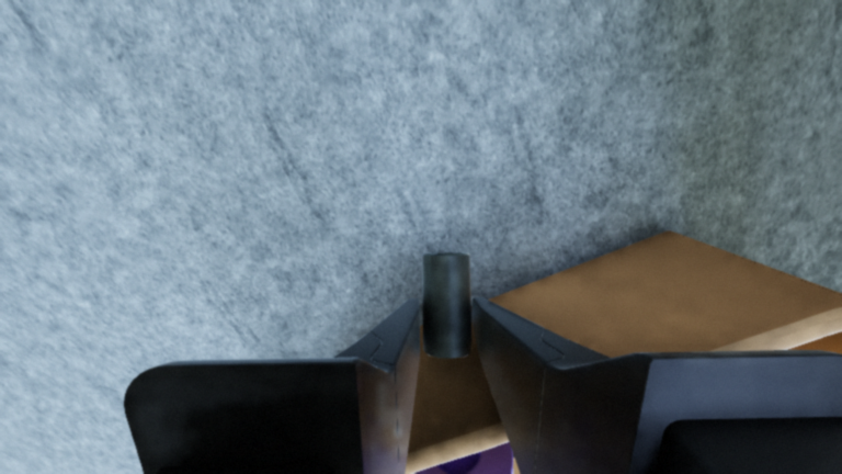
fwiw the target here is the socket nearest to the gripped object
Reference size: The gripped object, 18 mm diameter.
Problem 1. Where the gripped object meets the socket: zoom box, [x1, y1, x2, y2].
[240, 124, 590, 474]
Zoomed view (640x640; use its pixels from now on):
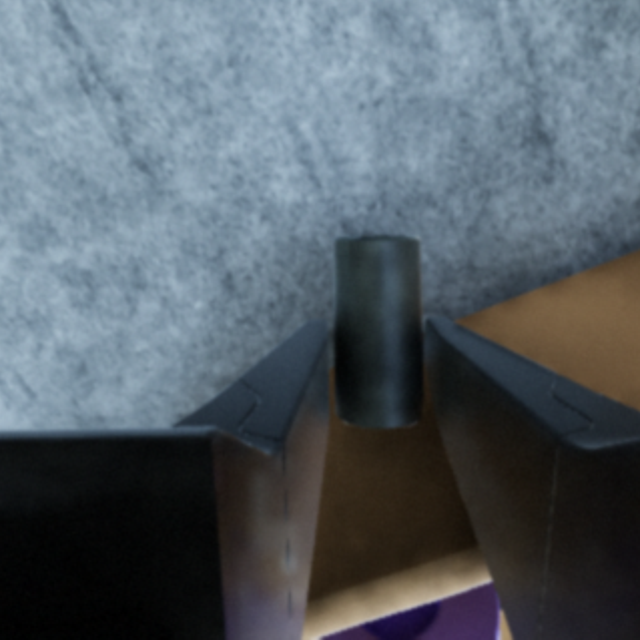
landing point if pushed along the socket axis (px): [396, 590]
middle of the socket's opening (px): [393, 588]
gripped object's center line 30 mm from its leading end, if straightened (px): [366, 283]
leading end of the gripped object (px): [379, 414]
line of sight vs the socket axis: 33 degrees
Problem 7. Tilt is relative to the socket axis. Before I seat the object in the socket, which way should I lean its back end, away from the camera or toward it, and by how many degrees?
Toward the camera, by 22 degrees.
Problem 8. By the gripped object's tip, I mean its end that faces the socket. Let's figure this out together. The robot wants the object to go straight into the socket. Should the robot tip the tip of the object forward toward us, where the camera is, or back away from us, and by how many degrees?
Back away from us, 22 degrees.
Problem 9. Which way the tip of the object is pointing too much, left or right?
It points too much to the left.
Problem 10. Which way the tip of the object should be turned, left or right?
It should be turned to the right.
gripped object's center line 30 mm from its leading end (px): [376, 265]
